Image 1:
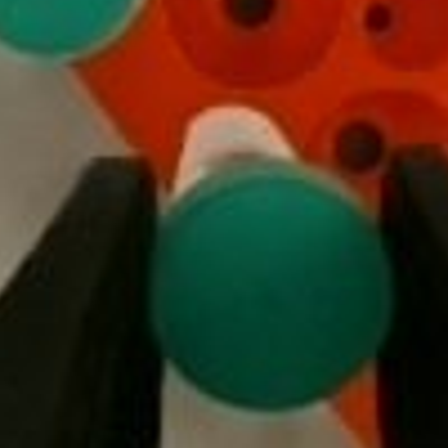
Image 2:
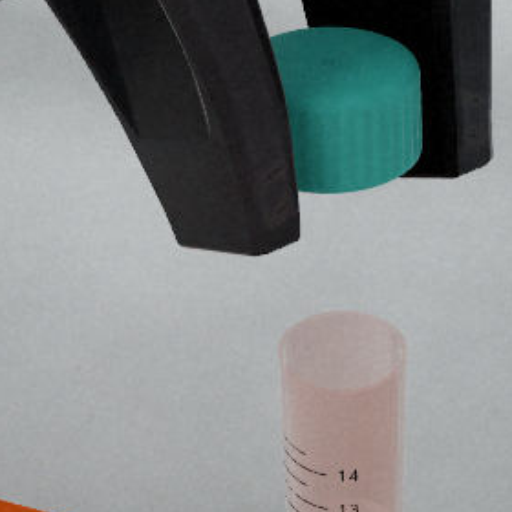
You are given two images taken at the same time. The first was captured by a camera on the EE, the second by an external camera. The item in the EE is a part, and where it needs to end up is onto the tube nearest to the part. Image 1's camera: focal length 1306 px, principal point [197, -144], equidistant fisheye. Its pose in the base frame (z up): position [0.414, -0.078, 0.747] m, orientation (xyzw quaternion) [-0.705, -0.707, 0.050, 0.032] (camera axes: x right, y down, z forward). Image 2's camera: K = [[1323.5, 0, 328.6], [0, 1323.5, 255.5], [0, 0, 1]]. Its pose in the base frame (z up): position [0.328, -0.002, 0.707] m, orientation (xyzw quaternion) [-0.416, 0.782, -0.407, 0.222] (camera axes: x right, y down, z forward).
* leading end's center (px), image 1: [268, 273]
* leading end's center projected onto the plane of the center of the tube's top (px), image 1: [260, 218]
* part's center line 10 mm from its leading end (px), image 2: [328, 67]
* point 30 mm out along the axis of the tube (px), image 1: [248, 271]
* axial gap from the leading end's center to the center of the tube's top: 30.6 mm

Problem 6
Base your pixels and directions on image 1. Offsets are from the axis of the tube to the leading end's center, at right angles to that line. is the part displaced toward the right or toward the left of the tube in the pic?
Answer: toward the right

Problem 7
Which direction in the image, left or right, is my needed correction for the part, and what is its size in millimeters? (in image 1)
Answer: Left, 1.7 mm
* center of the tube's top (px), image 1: [244, 218]
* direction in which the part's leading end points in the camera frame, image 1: [0.03, 0.11, 0.99]
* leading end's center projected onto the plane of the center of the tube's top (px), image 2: [331, 354]
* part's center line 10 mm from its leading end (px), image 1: [271, 298]
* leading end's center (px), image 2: [328, 146]
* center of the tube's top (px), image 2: [342, 350]
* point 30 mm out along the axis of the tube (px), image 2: [341, 146]
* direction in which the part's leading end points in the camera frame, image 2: [0.01, 0.83, 0.56]

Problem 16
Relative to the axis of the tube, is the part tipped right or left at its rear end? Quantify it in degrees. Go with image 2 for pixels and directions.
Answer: 0°
